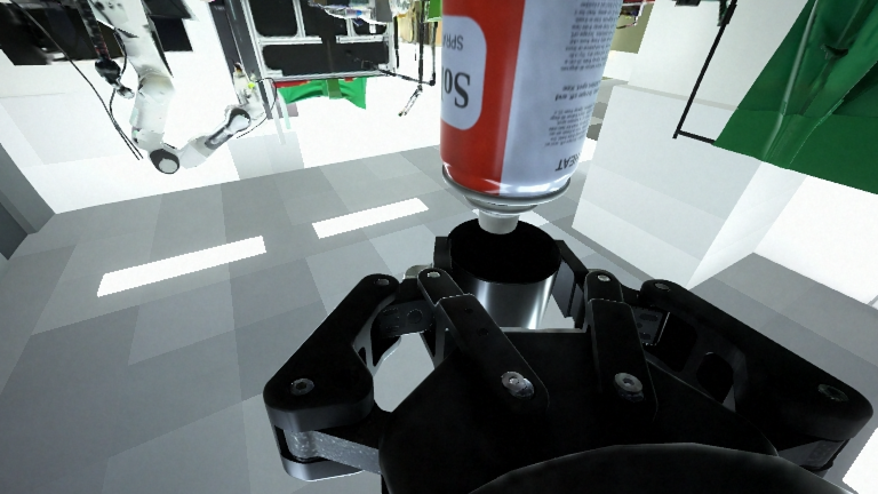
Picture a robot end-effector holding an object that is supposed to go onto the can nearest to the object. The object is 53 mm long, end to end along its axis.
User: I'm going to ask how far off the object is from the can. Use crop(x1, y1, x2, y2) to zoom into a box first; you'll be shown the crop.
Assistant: crop(410, 180, 580, 350)
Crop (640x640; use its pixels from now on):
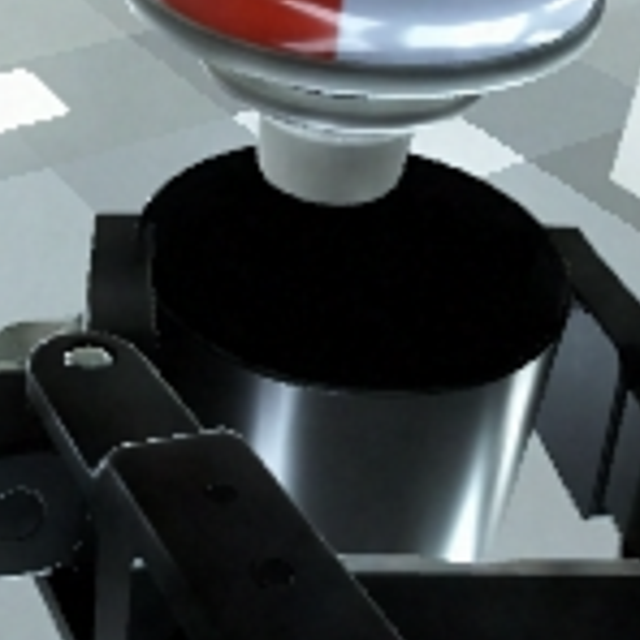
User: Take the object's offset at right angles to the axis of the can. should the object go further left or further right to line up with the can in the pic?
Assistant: further left
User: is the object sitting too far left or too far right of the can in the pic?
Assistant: too far right
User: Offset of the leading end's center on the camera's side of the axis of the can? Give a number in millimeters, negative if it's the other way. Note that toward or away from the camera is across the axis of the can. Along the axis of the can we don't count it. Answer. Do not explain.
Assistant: 0.3
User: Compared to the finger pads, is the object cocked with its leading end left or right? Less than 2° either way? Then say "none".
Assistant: none
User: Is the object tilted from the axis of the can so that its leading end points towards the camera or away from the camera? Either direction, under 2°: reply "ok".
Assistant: ok
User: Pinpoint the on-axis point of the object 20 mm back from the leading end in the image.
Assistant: (328, 372)
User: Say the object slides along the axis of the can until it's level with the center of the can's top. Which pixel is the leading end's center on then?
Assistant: (360, 175)
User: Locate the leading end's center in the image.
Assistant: (348, 249)
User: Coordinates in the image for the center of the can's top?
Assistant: (328, 169)
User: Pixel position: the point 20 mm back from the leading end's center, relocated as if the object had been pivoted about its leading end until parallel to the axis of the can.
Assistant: (329, 371)
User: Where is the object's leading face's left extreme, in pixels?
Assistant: (137, 218)
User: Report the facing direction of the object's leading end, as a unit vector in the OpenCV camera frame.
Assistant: [0.02, -0.81, -0.59]
